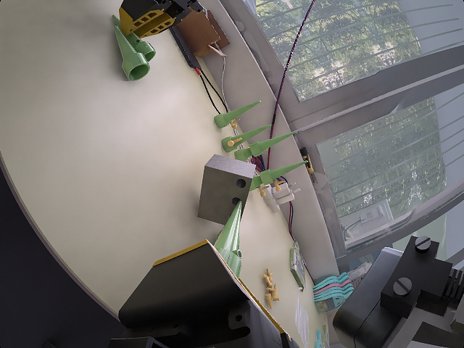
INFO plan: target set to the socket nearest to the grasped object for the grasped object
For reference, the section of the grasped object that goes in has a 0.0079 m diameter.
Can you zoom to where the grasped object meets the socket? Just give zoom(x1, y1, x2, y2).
zoom(180, 150, 280, 250)
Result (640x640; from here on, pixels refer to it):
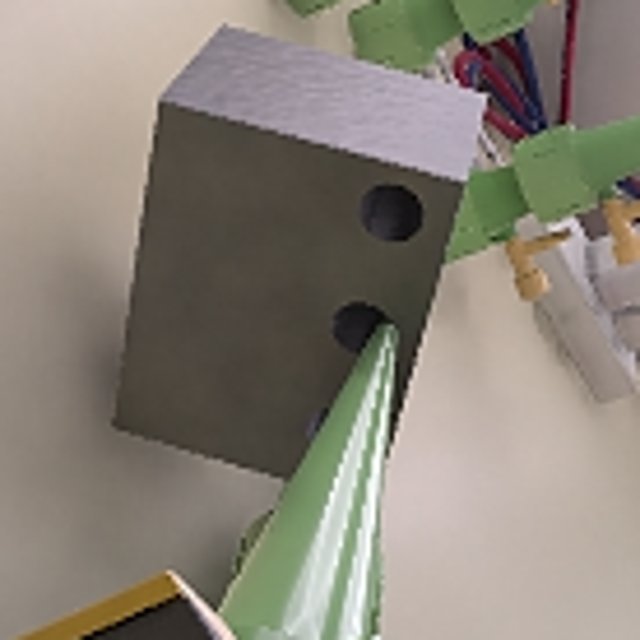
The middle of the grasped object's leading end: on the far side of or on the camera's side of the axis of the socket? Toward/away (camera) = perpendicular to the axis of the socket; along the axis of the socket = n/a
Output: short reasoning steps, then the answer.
Leading end at [386, 330], socket at [362, 329]
Gap along the axis ≈ 1.4 mm
Pushed straight in, it lands at [388, 325]
Its miss has a component of 11.7 px towards the camera
Scale that way ≈ 5.03 px/mm
Offset = 11.7 / 5.03 = 2.3 mm
=> Camera's side
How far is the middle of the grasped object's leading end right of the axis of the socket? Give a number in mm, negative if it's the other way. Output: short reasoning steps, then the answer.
Leading end at [386, 330], socket at [362, 329]
Gap along the axis ≈ 1.4 mm
Pushed straight in, it lands at [388, 325]
Its miss has a component of 23.8 px right
Scale that way ≈ 6.01 px/mm
Offset = 23.8 / 6.01 = 4.0 mm
=> 4.0
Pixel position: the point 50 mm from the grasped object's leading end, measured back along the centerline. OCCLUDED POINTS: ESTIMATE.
[325, 525]
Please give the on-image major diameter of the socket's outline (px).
62 px
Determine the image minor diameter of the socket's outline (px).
52 px
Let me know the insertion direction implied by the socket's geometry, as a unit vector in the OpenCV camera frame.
[0.20, -0.40, 0.89]
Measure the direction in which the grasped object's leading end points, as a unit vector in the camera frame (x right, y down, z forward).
[0.20, -0.40, 0.89]
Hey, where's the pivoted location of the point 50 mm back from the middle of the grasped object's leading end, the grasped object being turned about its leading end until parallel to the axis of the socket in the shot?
[326, 525]
